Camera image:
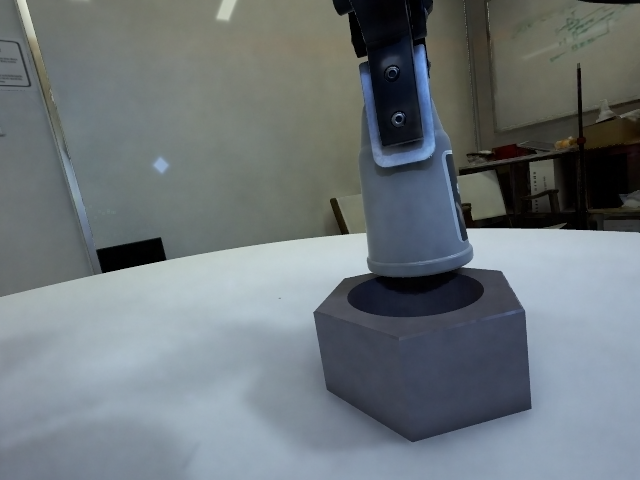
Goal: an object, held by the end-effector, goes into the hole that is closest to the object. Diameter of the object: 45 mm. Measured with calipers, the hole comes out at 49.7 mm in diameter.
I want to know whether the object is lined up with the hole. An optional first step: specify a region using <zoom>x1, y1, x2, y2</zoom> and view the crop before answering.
<zoom>320, 150, 560, 390</zoom>
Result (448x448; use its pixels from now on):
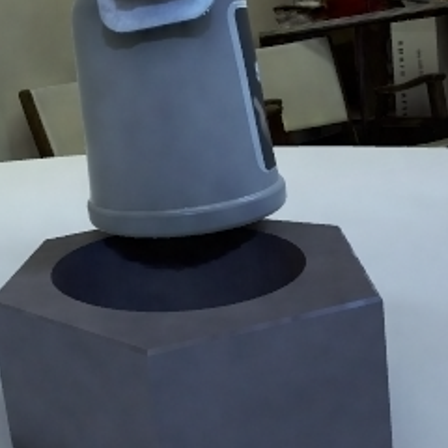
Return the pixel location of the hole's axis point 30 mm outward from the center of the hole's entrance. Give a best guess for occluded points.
(152,116)
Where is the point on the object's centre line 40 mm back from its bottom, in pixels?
(158,42)
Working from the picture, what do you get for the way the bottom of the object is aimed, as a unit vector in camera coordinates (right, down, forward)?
[0.19, 0.97, 0.14]
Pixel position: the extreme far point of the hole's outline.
(168,226)
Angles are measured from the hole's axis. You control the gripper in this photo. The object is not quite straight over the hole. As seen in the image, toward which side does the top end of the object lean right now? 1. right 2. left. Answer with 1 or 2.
2
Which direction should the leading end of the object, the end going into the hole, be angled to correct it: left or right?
left
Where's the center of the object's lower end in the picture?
(183,210)
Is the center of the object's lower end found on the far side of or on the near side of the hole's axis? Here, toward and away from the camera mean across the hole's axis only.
Far side
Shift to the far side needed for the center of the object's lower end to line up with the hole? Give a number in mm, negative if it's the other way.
-22.9
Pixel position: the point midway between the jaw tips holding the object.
(166,33)
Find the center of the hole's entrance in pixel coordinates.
(170,260)
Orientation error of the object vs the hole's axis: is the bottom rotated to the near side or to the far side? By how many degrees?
Near side, 0.3°
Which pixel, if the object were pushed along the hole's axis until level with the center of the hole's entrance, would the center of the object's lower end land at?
(185,227)
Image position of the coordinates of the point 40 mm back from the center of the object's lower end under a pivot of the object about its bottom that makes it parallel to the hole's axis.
(164,42)
